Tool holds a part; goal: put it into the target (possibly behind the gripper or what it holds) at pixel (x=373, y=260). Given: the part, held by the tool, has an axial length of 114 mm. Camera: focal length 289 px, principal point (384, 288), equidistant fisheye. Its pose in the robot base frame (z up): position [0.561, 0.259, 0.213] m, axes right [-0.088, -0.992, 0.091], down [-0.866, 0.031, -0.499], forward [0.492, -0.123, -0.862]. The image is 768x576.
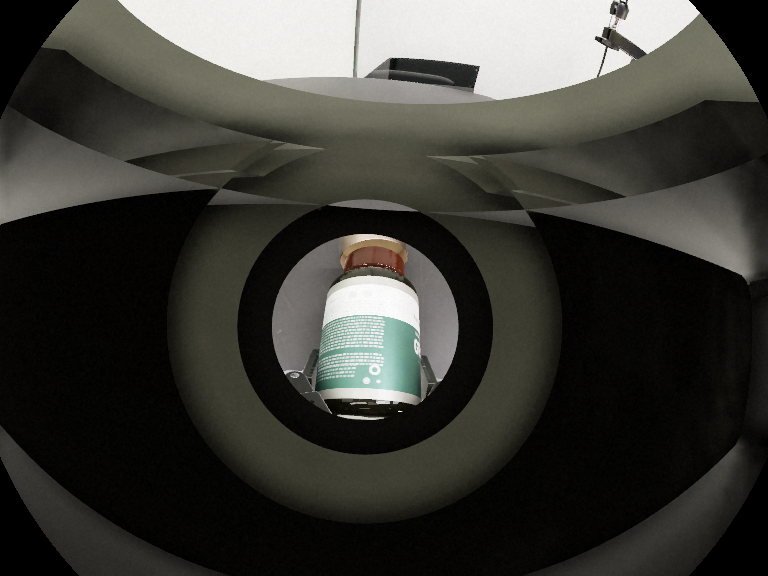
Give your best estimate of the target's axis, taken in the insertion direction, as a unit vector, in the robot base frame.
[1.00, 0.00, 0.00]
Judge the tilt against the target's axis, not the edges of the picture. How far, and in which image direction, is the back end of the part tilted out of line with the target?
6° to the left
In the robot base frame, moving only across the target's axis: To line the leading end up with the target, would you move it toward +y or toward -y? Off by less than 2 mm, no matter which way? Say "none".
none
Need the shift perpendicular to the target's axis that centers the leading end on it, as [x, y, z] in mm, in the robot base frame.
[0.0, 0.0, -0.2]
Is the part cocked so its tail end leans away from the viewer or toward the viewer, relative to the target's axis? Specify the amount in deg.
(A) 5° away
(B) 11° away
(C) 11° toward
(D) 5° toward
D
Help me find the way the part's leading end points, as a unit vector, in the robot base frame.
[0.99, -0.12, -0.07]
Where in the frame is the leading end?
(374, 266)
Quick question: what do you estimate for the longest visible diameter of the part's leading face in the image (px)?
60 px
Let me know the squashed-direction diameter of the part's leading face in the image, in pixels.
37 px
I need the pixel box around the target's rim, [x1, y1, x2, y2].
[341, 239, 407, 277]
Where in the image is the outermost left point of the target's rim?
(340, 263)
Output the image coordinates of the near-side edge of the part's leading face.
(373, 246)
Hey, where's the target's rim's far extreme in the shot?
(375, 277)
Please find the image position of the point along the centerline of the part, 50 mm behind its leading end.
(371, 325)
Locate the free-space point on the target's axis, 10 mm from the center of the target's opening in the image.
(374, 271)
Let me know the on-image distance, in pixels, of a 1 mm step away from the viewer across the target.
0.7
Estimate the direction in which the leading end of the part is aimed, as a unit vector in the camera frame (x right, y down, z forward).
[0.03, -0.83, 0.56]
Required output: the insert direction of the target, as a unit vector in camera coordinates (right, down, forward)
[-0.09, -0.87, 0.49]
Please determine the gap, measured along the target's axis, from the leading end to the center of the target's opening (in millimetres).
5.8 mm
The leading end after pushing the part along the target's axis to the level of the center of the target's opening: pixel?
(374, 260)
